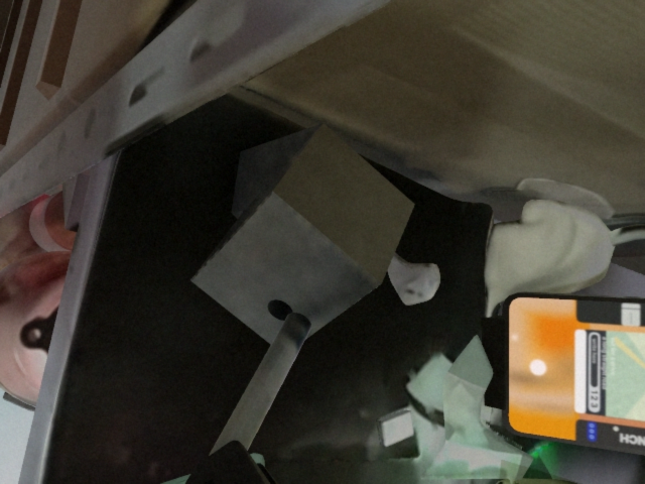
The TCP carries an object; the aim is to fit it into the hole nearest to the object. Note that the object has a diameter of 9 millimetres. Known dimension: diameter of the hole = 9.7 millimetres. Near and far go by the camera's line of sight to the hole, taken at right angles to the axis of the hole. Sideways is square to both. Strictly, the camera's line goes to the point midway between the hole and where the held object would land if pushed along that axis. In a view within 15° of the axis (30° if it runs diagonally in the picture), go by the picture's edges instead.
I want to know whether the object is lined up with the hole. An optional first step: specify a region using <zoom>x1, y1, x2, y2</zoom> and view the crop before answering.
<zoom>240, 260, 350, 370</zoom>
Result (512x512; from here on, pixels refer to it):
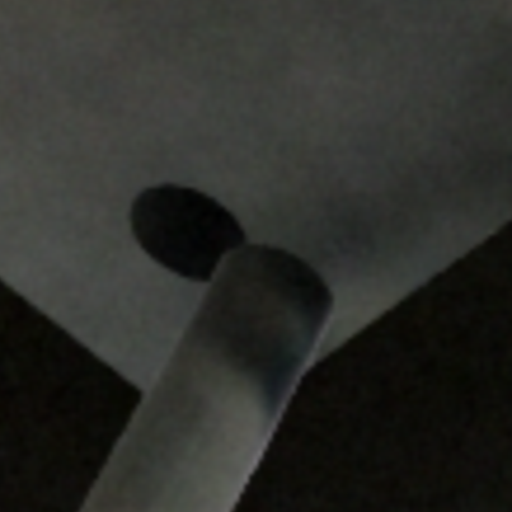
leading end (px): (288, 267)
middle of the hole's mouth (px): (188, 233)
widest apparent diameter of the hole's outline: 131 px
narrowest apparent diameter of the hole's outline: 85 px
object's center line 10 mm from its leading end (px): (232, 370)
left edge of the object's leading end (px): (241, 240)
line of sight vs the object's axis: 57°
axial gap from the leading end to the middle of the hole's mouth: 2 mm
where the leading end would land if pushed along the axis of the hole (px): (299, 246)
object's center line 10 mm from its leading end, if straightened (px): (237, 361)
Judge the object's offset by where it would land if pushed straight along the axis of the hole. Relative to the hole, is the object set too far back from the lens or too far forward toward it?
Too far forward toward the lens, 5 mm.
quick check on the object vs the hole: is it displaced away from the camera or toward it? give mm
toward the camera, 5 mm
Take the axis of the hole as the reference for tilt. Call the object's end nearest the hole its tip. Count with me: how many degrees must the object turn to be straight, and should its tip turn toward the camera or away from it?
7 degrees, away from the camera.
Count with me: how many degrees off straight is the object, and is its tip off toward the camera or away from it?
7 degrees, toward the camera.
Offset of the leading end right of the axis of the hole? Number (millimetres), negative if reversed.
8
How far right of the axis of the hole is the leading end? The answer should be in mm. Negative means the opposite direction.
8
